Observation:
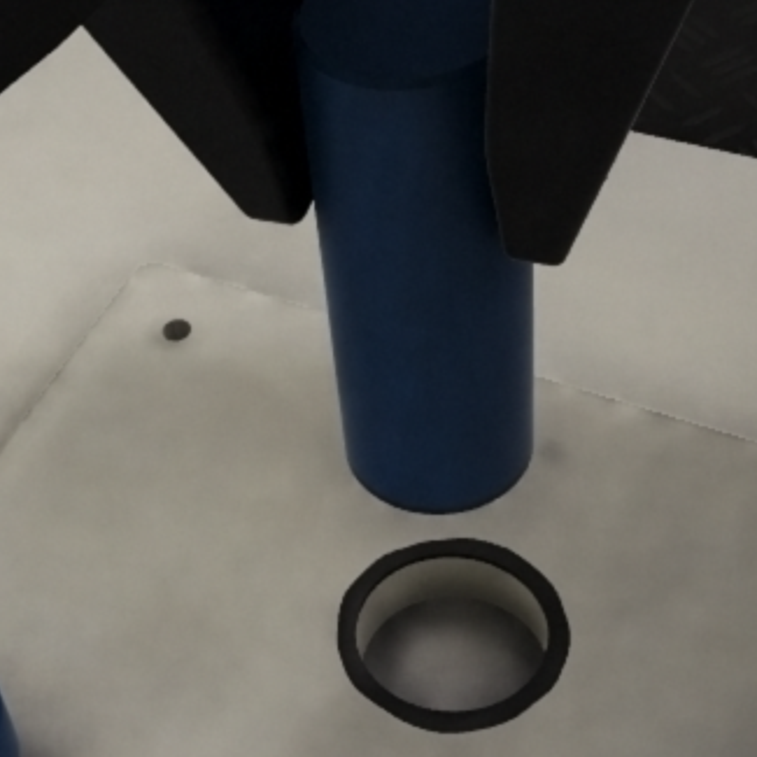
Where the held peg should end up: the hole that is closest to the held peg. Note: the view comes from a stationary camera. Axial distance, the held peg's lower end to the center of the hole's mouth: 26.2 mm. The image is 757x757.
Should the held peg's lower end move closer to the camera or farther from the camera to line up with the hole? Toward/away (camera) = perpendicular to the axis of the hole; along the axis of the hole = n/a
closer

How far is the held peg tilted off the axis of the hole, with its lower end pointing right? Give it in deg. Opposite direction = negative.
-1

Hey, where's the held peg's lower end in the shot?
(438, 444)

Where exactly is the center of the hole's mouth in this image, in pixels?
(450, 629)

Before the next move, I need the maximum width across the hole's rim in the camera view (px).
194 px

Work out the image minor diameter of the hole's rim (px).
157 px

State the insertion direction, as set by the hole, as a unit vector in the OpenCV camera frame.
[0.26, 0.64, 0.72]

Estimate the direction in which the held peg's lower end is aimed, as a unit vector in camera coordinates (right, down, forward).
[0.25, 0.64, 0.73]

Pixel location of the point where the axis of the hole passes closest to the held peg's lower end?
(436, 467)

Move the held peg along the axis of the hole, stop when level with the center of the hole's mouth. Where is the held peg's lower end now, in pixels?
(451, 608)
